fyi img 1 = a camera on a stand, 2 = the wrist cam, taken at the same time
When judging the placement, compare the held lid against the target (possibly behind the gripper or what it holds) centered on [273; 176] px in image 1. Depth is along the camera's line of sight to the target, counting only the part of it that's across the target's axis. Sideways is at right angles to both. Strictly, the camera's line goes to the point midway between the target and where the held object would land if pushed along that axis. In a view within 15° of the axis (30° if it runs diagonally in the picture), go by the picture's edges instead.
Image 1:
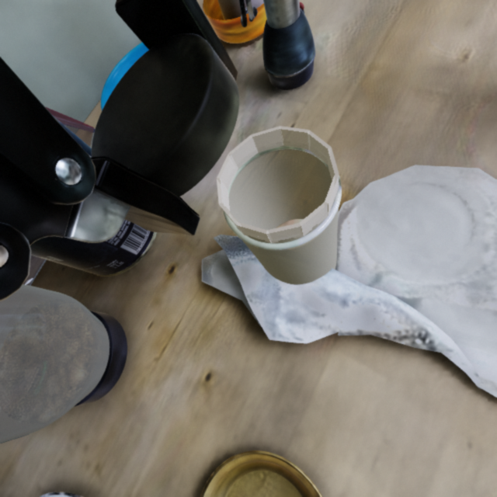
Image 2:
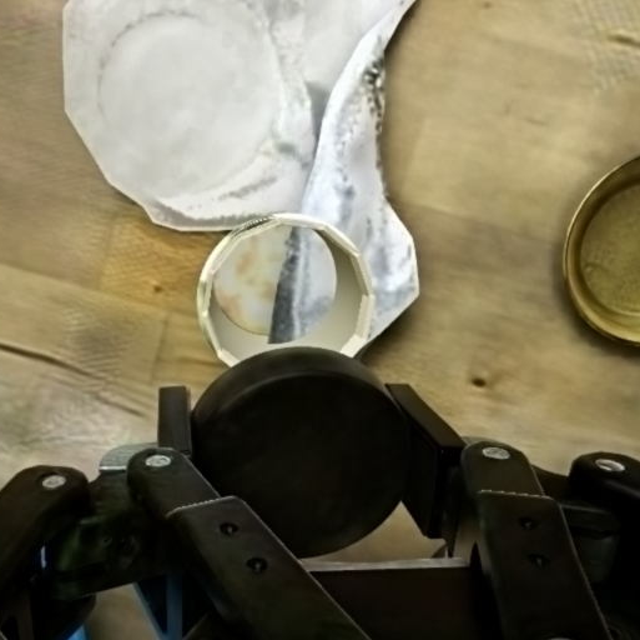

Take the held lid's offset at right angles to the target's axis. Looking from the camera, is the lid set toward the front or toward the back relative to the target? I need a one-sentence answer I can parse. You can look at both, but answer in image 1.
It is set toward the back.

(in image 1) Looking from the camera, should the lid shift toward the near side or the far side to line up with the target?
Near side

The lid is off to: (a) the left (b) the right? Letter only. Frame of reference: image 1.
a

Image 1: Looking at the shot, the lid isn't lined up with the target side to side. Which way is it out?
Left

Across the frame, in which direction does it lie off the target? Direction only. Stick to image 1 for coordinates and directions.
left

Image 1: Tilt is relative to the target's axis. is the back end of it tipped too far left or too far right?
left
